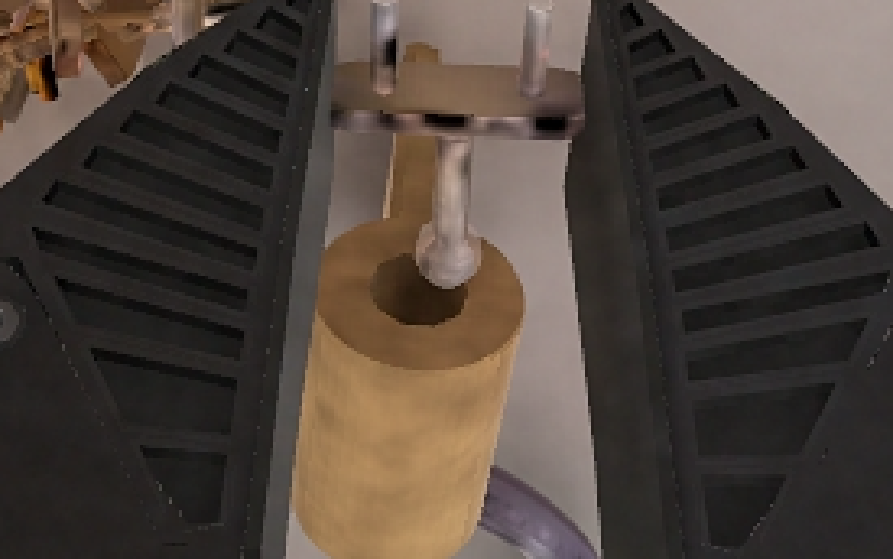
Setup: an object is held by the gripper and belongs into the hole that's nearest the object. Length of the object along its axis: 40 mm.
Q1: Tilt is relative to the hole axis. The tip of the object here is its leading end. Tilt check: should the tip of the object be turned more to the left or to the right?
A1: left

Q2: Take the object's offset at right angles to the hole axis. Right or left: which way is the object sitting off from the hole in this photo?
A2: right

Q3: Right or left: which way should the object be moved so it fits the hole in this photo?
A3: left

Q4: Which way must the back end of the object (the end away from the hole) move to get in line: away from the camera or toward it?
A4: Away from the camera

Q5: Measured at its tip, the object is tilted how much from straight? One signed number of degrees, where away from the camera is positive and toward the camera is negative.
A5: +4.5°

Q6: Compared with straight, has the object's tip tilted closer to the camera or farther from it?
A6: Farther from the camera.
